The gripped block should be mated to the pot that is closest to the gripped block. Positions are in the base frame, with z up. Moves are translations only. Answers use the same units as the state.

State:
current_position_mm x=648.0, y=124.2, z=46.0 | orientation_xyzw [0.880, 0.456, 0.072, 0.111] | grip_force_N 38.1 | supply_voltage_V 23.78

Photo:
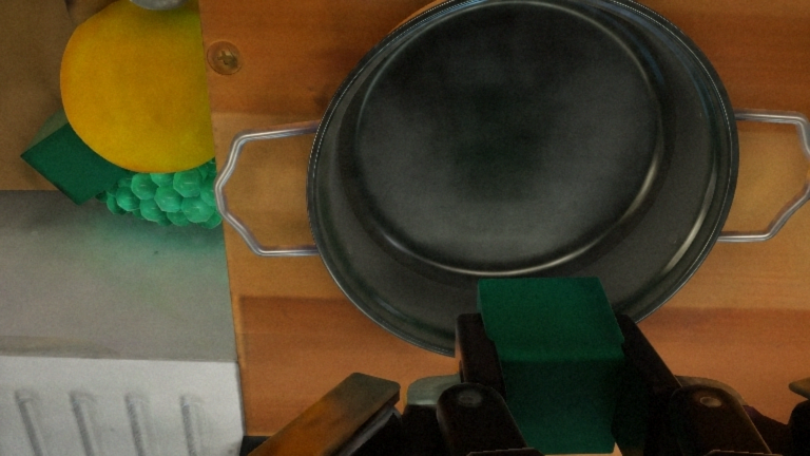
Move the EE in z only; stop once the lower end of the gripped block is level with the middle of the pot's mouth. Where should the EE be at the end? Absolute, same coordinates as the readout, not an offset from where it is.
x=648.0, y=124.2, z=40.0
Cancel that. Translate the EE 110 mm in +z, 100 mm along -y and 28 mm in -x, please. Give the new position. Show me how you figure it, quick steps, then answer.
Now at x=648.0, y=124.2, z=46.0
Move by x=-28.0, y=-100.0, z=110.0
x: 648.0 - 28.0 = 620.0
y: 124.2 - 100.0 = 24.2
z: 46.0 + 110.0 = 156.0
Answer: x=620.0, y=24.2, z=156.0
